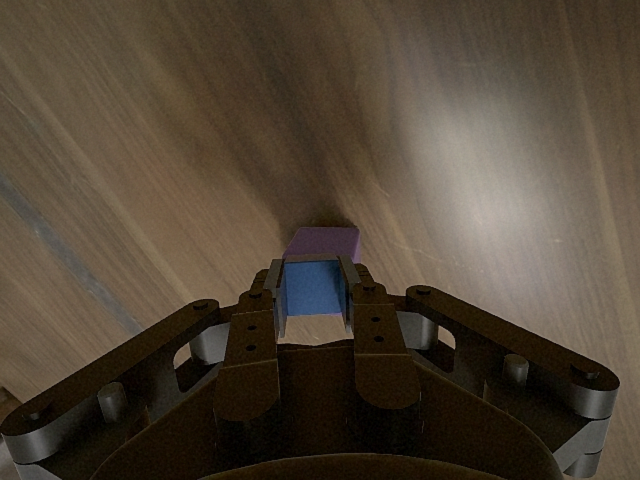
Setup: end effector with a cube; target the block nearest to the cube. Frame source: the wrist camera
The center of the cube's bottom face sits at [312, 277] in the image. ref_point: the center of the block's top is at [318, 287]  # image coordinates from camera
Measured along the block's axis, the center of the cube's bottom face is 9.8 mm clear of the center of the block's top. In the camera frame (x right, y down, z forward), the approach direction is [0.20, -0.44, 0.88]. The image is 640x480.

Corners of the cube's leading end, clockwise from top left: [287, 255], [334, 252], [336, 298], [290, 301]
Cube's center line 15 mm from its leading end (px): [312, 283]
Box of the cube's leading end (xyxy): [287, 252, 336, 301]
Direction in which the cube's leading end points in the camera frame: [-0.04, -0.09, 1.00]
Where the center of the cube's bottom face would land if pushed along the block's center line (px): [316, 267]
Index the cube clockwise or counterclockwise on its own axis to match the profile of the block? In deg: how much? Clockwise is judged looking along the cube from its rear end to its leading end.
0.6° clockwise
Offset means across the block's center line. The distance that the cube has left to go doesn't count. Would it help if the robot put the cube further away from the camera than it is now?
Yes
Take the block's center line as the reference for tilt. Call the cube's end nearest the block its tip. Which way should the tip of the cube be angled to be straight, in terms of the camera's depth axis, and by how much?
Toward the camera, 24.6°
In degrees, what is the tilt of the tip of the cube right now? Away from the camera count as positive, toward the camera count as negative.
+24.6°
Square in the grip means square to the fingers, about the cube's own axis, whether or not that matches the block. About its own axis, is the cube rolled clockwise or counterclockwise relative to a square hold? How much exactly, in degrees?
0.3° clockwise
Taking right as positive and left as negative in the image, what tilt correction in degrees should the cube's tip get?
5.7°
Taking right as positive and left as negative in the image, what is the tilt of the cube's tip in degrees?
-5.7°
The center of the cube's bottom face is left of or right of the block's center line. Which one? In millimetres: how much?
5.4 mm left
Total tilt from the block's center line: 25.2°
